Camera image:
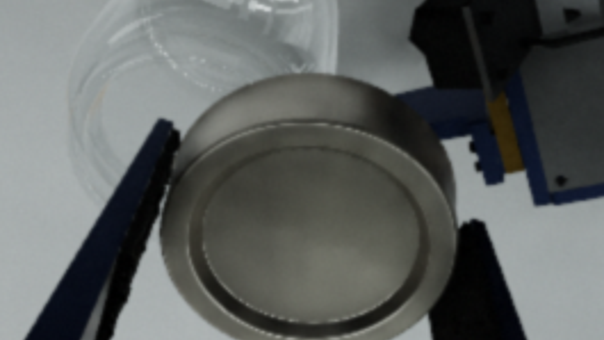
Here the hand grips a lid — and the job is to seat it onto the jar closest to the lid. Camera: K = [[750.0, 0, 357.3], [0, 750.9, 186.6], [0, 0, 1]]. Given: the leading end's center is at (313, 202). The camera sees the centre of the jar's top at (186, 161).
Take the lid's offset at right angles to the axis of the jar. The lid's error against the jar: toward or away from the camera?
Away
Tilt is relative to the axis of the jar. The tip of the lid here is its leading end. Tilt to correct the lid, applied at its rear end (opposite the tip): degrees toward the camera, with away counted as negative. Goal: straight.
-1.6°
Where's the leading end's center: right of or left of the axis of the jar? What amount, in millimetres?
right, 34 mm
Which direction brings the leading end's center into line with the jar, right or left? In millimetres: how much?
left, 34 mm
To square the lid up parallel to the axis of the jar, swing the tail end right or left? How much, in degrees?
right, 0.7 degrees
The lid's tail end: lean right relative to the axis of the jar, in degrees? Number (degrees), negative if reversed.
-0.7
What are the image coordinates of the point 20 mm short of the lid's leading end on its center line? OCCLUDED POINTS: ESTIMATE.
(310, 250)
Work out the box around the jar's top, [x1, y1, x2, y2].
[65, 52, 303, 251]
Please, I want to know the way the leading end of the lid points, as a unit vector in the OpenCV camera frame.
[-0.01, -0.54, 0.84]
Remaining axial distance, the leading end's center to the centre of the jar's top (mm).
6 mm
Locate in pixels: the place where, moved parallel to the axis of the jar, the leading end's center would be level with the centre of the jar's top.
(314, 189)
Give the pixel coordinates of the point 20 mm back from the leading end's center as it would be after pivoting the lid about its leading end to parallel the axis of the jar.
(310, 252)
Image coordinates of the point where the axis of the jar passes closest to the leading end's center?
(182, 174)
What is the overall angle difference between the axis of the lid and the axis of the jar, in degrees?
1.8 degrees
